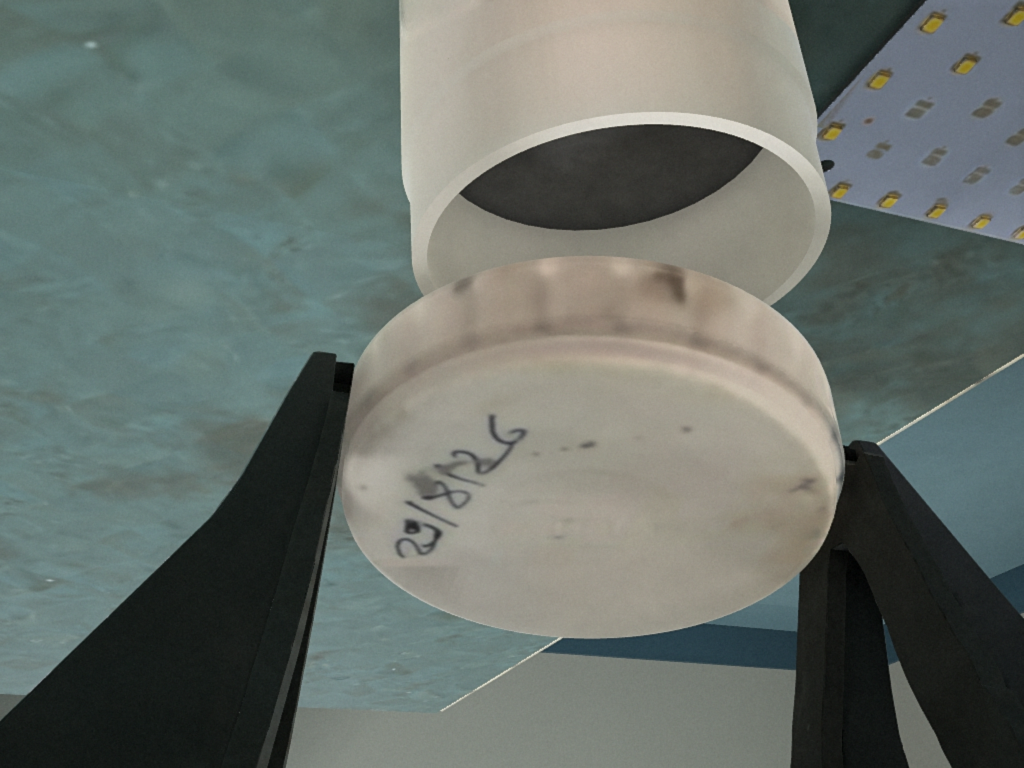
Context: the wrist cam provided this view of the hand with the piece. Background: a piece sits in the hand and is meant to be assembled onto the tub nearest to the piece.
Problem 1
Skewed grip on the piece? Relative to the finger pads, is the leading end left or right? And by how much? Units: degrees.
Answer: 0°

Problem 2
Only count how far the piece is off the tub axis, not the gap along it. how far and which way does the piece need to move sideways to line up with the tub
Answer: 7.0 mm right

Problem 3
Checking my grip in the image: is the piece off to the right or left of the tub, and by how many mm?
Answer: Left, 7.0 mm

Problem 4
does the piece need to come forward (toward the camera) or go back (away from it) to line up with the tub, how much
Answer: forward, 13.0 mm

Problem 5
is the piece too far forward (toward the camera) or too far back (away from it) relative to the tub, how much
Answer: too far back, 13.0 mm

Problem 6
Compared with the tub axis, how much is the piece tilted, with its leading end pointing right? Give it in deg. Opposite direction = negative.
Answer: 4

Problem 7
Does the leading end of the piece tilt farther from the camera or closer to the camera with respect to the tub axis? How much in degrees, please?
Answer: Farther, 12°

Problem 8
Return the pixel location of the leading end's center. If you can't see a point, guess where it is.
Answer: (585, 425)

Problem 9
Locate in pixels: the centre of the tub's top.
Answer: (619, 254)

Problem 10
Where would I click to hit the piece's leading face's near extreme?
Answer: (564, 251)

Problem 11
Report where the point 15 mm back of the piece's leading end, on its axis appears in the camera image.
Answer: (586, 521)

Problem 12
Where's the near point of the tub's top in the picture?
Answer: (608, 113)

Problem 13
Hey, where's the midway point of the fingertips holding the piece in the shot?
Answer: (592, 426)

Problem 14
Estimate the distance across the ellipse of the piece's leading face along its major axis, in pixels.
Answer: 483 px

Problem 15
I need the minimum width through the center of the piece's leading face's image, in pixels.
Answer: 300 px

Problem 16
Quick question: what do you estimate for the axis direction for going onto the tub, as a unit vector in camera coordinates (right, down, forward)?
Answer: [-0.06, -0.88, 0.48]

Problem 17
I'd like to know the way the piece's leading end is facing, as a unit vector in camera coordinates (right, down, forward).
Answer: [0.04, -0.76, 0.64]

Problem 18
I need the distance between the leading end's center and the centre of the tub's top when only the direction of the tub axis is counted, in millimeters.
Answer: 17.2 mm

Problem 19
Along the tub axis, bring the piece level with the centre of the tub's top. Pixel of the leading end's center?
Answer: (573, 314)
